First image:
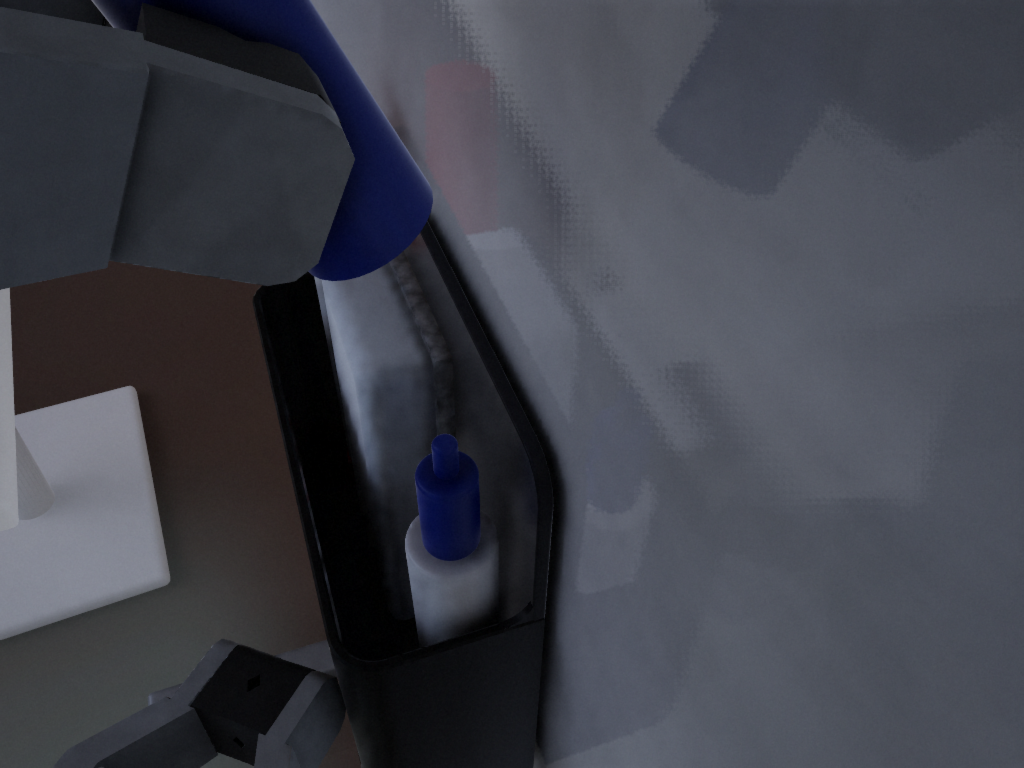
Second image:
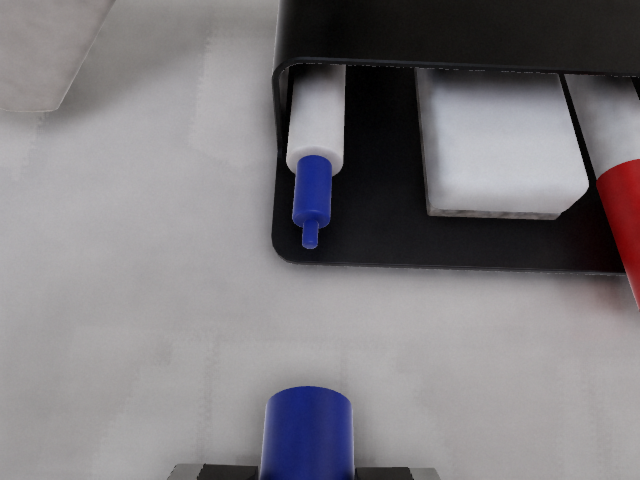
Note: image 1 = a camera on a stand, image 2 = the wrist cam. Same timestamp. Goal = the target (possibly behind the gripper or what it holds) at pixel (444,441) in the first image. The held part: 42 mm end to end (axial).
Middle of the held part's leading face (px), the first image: (365, 223)
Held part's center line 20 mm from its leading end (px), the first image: (273, 95)
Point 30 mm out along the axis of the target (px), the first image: (436, 298)
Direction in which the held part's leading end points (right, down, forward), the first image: [0.37, 0.56, 0.74]
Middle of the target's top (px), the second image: (309, 246)
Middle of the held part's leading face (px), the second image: (309, 409)
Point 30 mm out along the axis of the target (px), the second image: (304, 355)
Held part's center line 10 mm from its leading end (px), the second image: (307, 456)
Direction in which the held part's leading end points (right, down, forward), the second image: [0.01, -0.64, 0.77]
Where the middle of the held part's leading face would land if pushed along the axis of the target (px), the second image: (315, 233)
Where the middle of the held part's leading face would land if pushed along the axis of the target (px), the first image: (392, 446)
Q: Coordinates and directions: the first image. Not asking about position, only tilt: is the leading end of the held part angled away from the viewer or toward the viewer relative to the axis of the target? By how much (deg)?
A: 4.8 degrees away
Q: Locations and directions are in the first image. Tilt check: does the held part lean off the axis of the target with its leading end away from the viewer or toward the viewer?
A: Away
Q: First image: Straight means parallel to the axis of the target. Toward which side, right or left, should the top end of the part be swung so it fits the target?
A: right
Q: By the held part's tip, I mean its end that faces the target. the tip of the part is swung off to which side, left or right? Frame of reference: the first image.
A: right
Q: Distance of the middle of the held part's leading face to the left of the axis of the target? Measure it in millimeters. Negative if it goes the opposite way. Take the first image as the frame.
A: 8.4
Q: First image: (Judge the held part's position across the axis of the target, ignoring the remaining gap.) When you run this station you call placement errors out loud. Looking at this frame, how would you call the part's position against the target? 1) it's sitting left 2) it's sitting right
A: 1
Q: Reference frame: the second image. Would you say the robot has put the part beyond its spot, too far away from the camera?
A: No
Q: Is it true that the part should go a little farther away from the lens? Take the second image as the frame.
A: Yes
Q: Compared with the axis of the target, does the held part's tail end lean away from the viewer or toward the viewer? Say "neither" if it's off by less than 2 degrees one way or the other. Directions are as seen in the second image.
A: Toward
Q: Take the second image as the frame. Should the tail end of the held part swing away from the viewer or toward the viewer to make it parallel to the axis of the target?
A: Away
